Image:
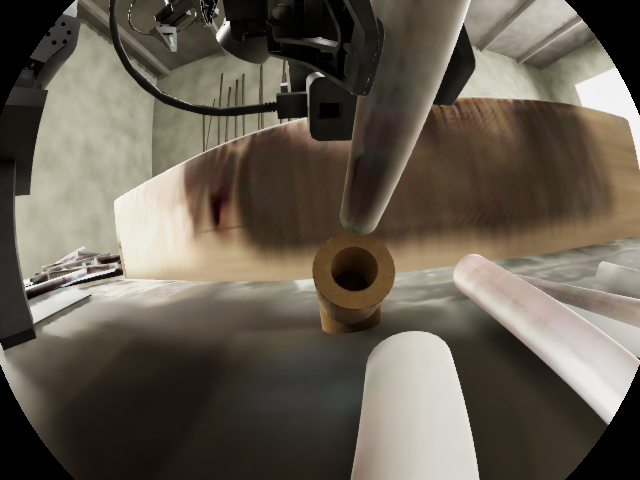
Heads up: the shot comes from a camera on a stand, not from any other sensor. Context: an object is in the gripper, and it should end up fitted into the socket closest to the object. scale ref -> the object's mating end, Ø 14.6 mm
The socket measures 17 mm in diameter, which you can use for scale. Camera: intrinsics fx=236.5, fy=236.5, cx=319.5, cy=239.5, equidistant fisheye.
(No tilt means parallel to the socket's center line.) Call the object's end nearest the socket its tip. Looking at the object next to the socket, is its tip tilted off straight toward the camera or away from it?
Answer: Its tip is tilted off toward the camera.
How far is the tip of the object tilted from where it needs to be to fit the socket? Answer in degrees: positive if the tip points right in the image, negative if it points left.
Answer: -6°
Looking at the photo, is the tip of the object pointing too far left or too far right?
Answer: It's pointing too far left.
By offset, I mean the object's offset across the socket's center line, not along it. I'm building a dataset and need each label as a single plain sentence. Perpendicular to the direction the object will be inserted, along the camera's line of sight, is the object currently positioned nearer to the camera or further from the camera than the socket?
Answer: It is positioned further from the camera.
